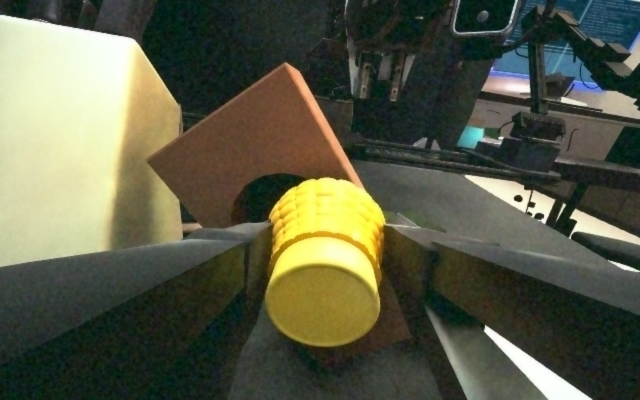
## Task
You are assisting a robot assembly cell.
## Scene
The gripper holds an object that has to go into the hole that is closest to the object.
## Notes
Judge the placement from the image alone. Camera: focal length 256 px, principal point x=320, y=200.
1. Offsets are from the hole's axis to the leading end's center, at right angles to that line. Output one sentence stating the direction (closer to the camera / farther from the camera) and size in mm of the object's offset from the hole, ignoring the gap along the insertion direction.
The object is 5 mm closer to the camera.

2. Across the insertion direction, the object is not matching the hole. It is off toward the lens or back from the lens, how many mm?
Toward the lens, 5 mm.

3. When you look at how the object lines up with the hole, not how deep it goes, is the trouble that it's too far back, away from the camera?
No

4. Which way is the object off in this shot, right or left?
It's off to the right.

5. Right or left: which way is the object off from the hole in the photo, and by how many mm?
Right, 15 mm

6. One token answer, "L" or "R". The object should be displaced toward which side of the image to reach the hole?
L
